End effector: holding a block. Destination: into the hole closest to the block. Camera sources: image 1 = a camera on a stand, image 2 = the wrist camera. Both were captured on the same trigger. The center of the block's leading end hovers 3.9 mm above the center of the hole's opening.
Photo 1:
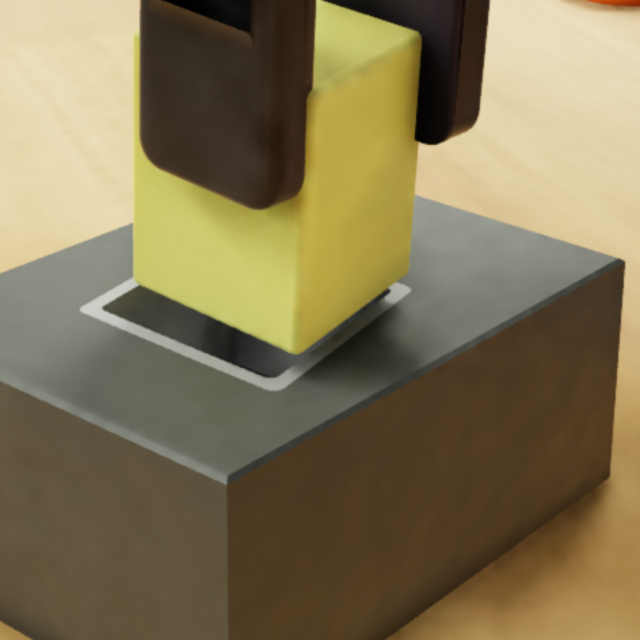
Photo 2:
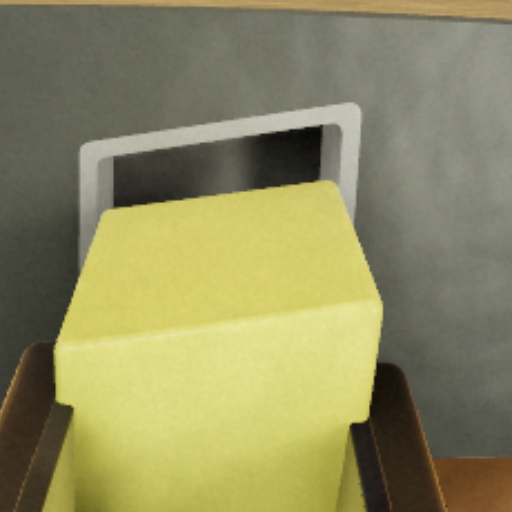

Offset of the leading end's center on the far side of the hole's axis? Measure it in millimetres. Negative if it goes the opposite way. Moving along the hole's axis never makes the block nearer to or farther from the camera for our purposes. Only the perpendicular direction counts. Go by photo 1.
-2.6
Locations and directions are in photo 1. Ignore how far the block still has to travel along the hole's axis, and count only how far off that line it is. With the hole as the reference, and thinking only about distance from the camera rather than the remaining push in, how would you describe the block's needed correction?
Further from the camera
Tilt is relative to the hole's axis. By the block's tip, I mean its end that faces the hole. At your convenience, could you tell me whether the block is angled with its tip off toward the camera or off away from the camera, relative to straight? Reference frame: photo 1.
Away
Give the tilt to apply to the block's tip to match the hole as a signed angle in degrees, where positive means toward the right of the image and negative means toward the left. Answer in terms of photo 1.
+2°
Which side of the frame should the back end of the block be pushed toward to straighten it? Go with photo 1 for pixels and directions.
Left
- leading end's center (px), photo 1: x=273, y=279
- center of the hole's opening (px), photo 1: x=249, y=299
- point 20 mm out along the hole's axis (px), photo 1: x=248, y=154
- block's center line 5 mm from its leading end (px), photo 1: x=275, y=244
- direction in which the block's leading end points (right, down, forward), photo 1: [-0.07, 0.93, 0.37]
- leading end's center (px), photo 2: x=215, y=300
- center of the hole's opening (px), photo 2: x=214, y=258
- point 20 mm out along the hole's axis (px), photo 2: x=214, y=325
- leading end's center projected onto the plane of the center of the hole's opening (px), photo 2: x=215, y=288
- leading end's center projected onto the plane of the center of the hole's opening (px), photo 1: x=273, y=307
